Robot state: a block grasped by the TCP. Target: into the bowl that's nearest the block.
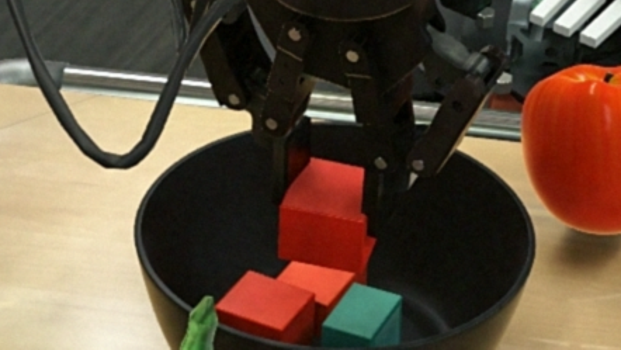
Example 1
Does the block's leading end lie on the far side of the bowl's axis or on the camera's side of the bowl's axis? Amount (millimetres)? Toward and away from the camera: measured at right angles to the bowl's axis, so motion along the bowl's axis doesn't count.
8.8 mm to the camera's side

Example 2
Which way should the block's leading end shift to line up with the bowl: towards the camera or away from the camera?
away

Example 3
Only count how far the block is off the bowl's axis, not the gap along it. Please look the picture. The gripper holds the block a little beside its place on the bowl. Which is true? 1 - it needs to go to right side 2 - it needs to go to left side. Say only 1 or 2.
1

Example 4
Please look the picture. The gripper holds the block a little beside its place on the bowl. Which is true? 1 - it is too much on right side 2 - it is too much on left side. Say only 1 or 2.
2

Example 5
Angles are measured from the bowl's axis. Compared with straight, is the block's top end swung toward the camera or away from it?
The top end is swung toward the camera.

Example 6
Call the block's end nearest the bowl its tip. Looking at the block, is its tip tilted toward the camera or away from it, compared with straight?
away

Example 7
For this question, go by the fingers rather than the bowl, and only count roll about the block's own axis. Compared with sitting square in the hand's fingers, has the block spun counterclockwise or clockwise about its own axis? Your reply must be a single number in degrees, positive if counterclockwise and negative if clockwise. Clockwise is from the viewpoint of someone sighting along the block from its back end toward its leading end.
+12

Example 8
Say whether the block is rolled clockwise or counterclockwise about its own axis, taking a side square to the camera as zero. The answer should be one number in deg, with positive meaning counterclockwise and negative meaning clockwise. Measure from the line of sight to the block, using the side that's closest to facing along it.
-13
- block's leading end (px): (330, 241)
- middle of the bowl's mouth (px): (335, 232)
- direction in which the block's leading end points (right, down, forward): [-0.05, 0.81, 0.58]
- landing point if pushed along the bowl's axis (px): (330, 243)
